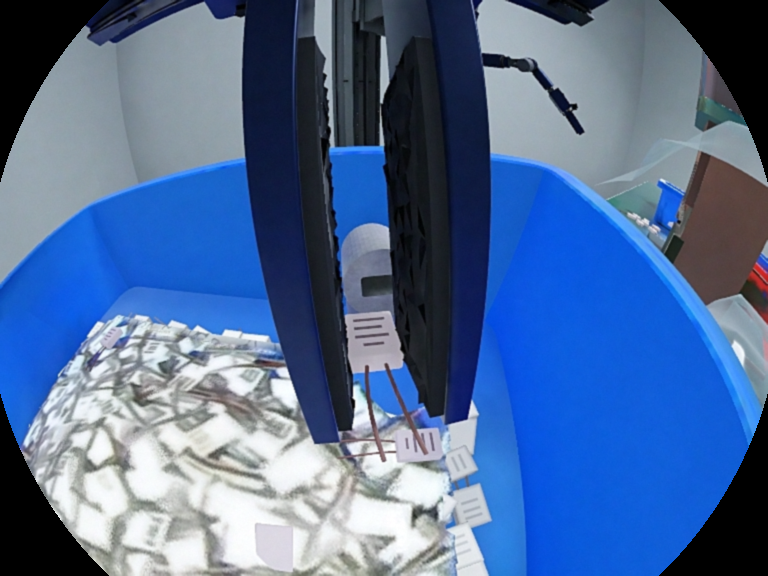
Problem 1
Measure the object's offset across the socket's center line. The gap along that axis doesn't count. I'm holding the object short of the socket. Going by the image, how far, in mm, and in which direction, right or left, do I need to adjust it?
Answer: 6.1 mm, right
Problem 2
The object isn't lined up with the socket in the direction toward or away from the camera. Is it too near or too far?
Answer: Too near
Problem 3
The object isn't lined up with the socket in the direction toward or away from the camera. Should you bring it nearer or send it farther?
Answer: Farther
